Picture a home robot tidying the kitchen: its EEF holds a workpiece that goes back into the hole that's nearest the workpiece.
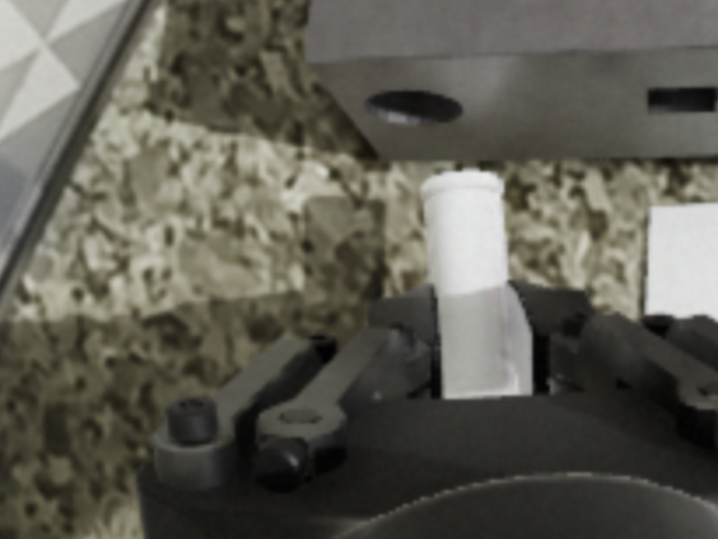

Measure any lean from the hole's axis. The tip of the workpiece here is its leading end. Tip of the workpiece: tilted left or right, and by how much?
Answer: Left by 6.5°
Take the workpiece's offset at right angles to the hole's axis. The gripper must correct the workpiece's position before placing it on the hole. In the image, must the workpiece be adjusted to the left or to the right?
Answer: To the left
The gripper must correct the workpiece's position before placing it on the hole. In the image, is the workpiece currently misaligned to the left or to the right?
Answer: To the right
